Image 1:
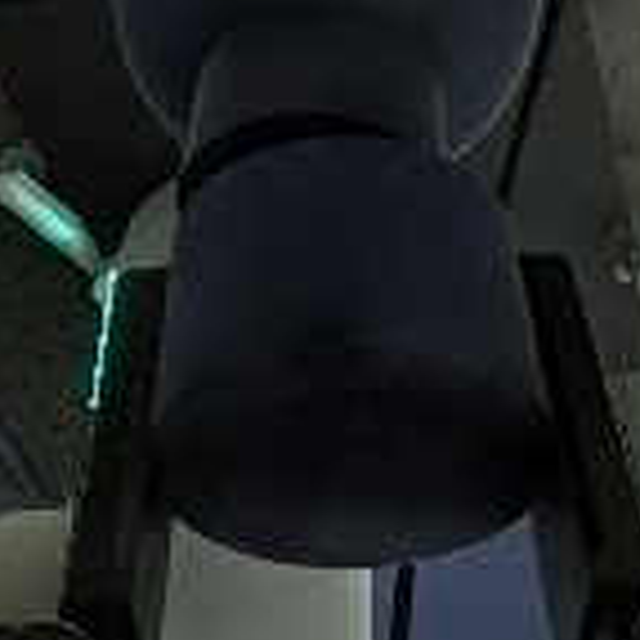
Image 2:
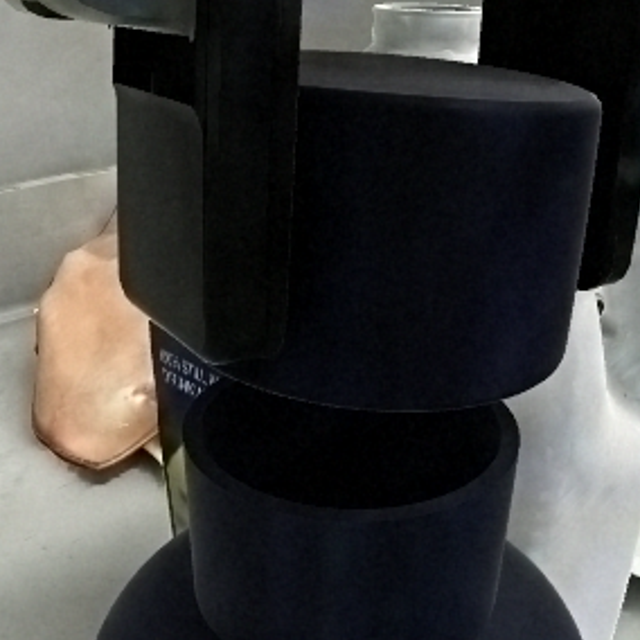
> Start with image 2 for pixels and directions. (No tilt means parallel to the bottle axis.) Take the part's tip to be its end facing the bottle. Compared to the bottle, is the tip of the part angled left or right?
Left.
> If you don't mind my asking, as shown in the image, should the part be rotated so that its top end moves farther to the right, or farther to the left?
Its top end should move 3° farther to the left.
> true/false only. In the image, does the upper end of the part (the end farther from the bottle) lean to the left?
false
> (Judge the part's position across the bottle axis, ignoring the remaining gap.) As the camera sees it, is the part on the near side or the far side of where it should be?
the far side
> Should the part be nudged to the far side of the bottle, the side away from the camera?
No
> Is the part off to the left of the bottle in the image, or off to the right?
It's off to the right.
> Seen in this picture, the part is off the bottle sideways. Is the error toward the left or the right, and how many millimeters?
Toward the right, 2 mm
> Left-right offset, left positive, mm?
-2 mm
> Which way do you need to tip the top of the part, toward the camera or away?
toward
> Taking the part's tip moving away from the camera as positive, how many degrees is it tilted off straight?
-2°
